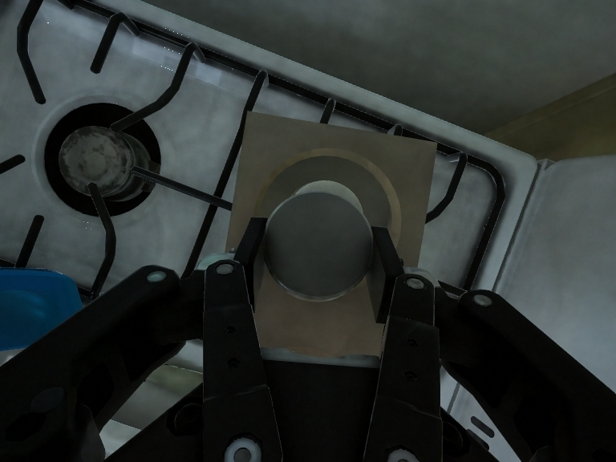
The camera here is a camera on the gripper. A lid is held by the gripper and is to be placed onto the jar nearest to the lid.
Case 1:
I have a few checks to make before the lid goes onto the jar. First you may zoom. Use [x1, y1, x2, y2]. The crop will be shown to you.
[240, 150, 470, 380]
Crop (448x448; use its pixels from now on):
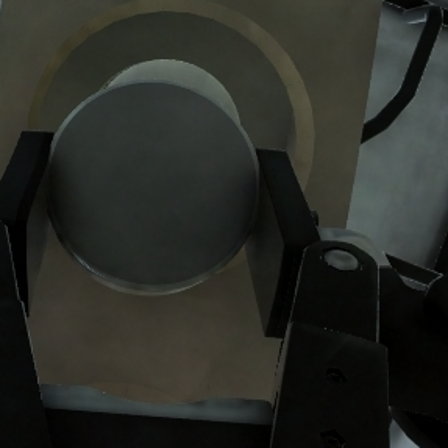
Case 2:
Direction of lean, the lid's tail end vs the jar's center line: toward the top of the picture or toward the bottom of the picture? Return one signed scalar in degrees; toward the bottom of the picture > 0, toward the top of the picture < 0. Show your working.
Leading end at (148, 193)
10 mm back along its center line: (152, 183)
If it were straight, that would be at (152, 197)
The difference has a component of 13.9 px toward the top of the picture
At about 4.83 px/mm, that's 13.9 / 4.83 = 2.9 mm
Its tail end leans asin(2.9 / 10) = 17° that way, so its leading end points toward the bottom of the picture
Final answer: -17
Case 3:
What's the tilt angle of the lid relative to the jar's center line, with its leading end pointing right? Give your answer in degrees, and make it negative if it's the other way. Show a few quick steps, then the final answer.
Leading end at (148, 193)
10 mm back along its center line: (152, 183)
If it were straight, that would be at (152, 197)
The difference has a component of 0.2 px right
At about 4.82 px/mm, that's 0.2 / 4.82 = 0.0 mm
Its tail end leans asin(0.0 / 10) = 0° that way
Final answer: 0
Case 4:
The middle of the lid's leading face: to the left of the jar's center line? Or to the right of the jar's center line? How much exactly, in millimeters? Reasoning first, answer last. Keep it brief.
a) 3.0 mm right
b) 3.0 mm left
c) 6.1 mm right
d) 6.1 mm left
Leading end at (148, 193), jar at (166, 136)
Gap along the axis ≈ 22.6 mm
Pushed straight on, it lands at (142, 187)
Its miss has a component of 23.9 px left
Scale that way ≈ 3.9 px/mm
Offset = 23.9 / 3.9 = 6.1 mm
Final answer: d
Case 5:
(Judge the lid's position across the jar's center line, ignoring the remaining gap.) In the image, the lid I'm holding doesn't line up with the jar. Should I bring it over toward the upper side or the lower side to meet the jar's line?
upper
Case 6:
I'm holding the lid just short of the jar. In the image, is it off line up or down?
down
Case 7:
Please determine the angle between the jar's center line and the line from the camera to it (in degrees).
6°
